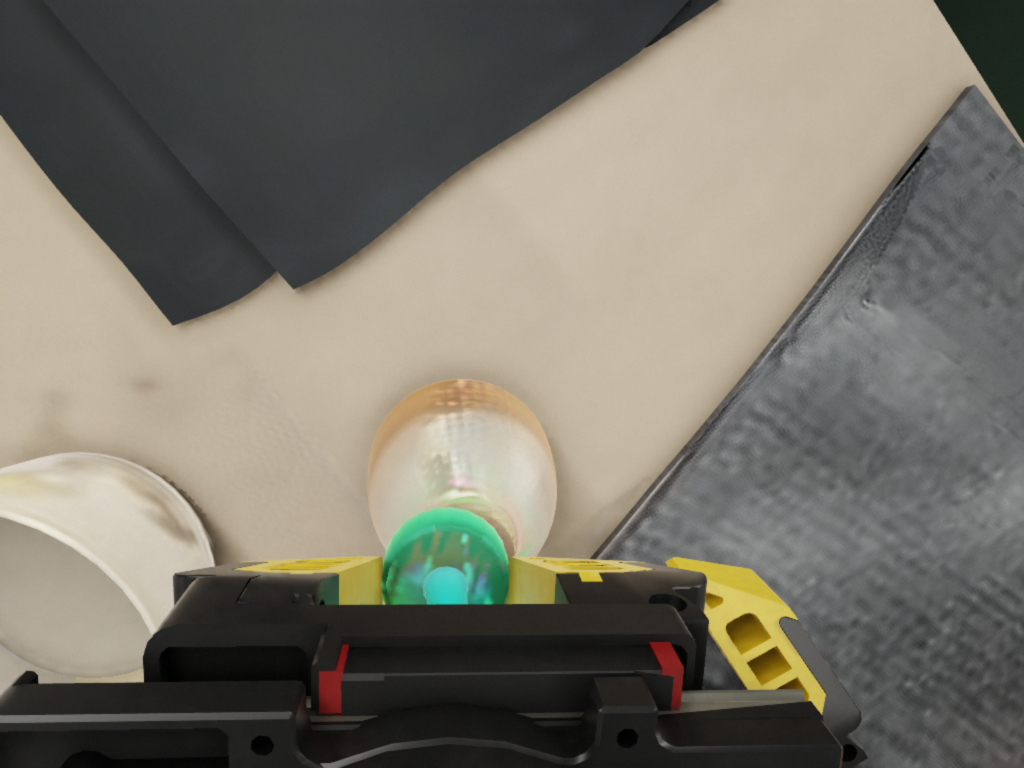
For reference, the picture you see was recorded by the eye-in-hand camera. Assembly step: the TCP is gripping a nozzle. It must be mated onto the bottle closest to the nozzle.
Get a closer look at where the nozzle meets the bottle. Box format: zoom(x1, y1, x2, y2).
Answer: zoom(310, 470, 570, 730)
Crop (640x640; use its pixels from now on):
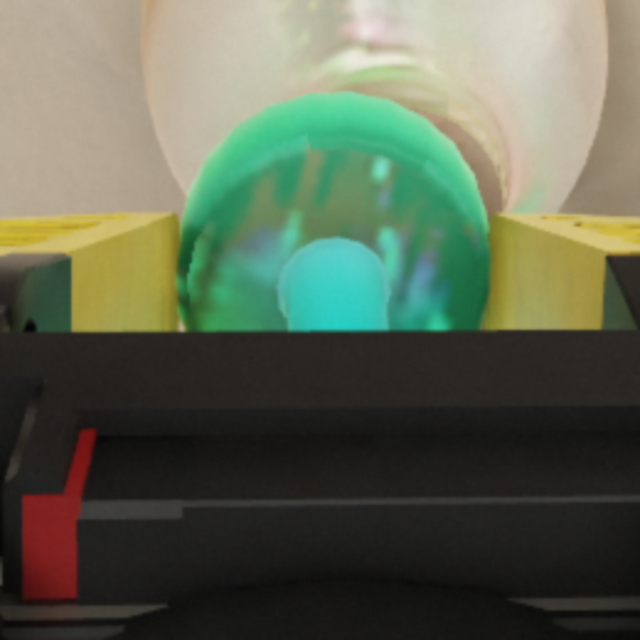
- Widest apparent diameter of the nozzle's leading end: 307 px
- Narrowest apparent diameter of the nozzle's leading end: 284 px
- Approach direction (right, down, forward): [-0.11, -0.19, 0.98]
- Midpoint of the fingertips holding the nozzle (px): [333, 277]

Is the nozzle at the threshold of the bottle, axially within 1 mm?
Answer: No
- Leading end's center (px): [334, 234]

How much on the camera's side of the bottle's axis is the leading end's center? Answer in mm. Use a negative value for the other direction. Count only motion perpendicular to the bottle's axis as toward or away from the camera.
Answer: 2.9
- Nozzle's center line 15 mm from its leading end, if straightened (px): [337, 299]
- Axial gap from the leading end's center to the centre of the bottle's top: 10.7 mm
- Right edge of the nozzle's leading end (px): [486, 217]
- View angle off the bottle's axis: 23.9°
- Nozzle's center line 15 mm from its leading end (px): [334, 299]
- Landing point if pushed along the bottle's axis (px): [331, 192]
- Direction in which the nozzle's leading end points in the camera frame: [-0.09, -0.19, 0.98]

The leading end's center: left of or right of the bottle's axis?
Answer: Left
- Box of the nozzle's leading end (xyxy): [180, 88, 485, 374]
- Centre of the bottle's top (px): [395, 210]
